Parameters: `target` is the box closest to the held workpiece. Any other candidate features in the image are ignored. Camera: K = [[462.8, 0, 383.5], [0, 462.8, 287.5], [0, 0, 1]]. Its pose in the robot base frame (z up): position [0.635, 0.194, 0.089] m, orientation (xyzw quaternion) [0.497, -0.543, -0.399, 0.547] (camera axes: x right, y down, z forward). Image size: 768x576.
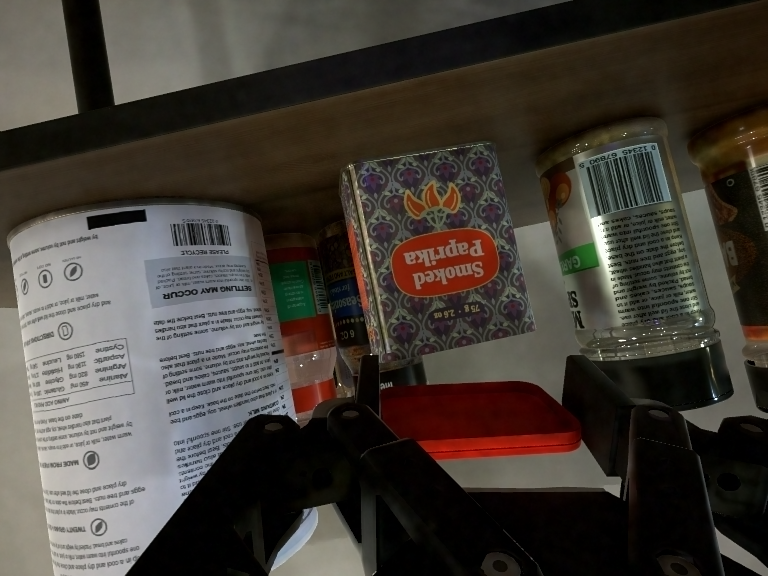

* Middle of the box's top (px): (449, 345)
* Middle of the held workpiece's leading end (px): (470, 406)
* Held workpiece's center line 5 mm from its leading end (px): (470, 419)
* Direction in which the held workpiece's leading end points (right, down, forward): [-0.01, -0.99, -0.16]
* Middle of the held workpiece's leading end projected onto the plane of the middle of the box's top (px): (458, 349)
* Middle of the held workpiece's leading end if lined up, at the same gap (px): (459, 392)
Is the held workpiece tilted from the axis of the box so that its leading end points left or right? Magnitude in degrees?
12.2° right
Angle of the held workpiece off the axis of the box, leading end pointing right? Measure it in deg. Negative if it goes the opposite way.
12.2
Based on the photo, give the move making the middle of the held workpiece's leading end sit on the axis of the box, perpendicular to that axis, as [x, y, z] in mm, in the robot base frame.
[-32.1, -4.5, 0.0]
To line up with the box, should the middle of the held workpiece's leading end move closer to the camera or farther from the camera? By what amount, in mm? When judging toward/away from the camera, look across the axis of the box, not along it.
Unclear from this view: somewhere between 17.0 mm farther and 43.0 mm farther. I'd look again from closer, or from another side.
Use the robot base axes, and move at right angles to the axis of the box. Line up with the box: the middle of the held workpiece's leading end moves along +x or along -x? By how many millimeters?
32.1 mm -x
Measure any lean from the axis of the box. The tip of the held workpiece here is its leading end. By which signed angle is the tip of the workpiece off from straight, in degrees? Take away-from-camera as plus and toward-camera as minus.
-12.9°
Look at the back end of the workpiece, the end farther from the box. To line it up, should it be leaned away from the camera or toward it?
Toward it
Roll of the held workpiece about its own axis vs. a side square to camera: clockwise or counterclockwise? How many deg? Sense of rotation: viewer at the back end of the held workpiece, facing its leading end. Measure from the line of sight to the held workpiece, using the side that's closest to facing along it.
15.9° clockwise
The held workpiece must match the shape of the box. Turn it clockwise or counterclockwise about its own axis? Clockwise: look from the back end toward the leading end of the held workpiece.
Clockwise
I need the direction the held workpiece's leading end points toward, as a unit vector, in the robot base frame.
[0.26, -0.16, -0.95]
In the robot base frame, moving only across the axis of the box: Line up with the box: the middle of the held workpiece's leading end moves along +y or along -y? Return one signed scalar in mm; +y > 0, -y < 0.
-4.5
